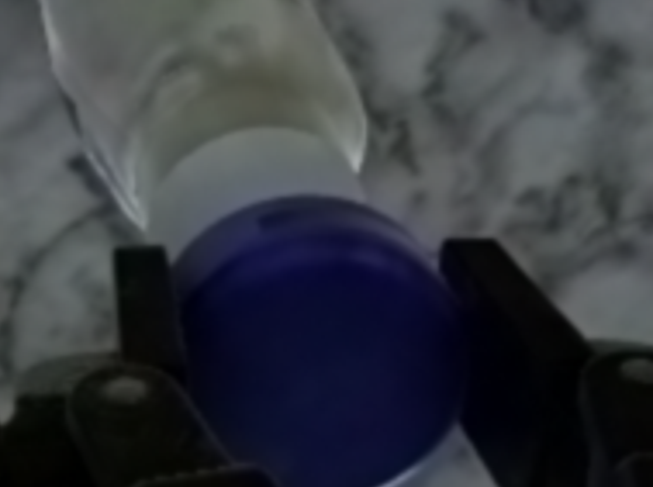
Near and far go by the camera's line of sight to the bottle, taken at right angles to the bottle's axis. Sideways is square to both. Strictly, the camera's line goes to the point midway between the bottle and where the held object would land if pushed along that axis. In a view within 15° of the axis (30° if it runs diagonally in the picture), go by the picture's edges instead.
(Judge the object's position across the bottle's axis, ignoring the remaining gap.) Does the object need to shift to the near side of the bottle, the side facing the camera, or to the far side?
far
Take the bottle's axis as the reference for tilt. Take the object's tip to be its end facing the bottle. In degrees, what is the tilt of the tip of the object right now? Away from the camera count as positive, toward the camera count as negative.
+10°
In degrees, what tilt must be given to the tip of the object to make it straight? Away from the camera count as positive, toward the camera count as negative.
-10°
